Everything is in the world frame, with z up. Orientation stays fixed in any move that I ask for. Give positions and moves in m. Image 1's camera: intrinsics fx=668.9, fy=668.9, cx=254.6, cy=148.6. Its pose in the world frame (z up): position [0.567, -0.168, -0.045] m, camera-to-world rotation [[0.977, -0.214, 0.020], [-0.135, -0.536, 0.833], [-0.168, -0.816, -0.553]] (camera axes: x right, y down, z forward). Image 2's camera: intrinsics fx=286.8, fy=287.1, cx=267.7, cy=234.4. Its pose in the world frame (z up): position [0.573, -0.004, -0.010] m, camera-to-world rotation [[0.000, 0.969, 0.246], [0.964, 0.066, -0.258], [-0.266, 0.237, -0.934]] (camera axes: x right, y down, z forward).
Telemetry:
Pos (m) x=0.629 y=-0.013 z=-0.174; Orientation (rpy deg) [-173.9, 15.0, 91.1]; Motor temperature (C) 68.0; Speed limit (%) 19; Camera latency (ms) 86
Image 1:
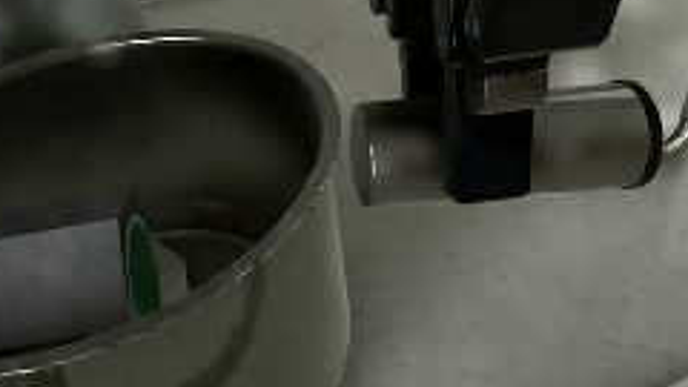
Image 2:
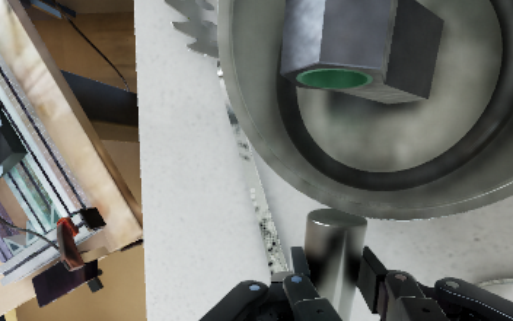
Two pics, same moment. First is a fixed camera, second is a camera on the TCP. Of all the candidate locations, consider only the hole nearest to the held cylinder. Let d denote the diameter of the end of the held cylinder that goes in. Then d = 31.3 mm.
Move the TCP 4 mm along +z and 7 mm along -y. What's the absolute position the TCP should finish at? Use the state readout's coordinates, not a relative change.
x=0.629 y=-0.020 z=-0.170
